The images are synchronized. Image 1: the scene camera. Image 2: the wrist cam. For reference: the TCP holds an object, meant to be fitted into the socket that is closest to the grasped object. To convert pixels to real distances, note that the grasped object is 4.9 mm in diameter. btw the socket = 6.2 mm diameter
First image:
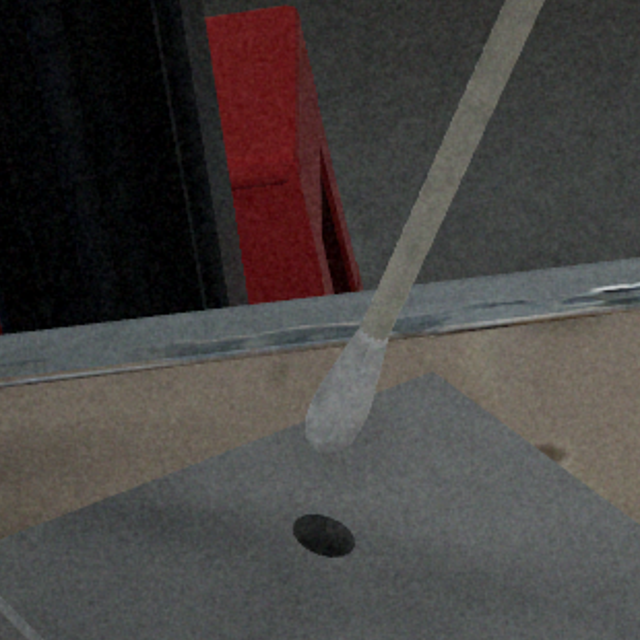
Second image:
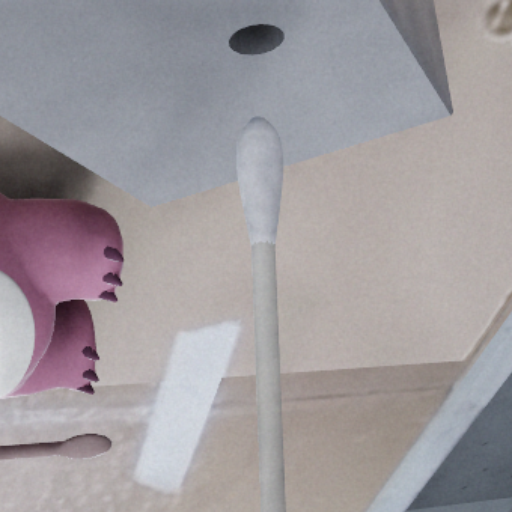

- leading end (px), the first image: (320, 451)
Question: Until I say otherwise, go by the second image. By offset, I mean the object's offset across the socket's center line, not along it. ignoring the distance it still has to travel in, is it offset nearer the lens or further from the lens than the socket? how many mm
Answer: nearer the lens, 5 mm
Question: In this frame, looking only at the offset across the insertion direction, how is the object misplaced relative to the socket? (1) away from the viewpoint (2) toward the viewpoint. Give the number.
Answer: 2
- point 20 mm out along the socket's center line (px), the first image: (391, 364)
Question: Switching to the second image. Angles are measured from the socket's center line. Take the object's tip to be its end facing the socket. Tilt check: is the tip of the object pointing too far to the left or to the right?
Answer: right
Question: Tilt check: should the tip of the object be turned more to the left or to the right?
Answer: left
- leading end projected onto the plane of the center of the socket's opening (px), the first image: (283, 547)
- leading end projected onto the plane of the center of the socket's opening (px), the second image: (243, 17)
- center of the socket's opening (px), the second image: (256, 39)
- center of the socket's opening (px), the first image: (323, 535)
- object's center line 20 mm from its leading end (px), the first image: (401, 271)
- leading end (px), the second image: (258, 118)
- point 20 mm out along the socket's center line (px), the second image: (281, 210)
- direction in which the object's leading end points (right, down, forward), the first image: [-0.23, 0.64, 0.73]
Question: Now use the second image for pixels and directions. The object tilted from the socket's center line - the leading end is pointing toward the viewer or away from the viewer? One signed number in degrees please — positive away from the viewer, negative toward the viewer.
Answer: 1
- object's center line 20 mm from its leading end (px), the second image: (265, 302)
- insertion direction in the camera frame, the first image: [-0.21, 0.72, 0.67]
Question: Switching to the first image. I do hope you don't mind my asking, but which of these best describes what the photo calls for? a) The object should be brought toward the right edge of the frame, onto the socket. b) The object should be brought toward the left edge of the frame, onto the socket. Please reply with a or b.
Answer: a
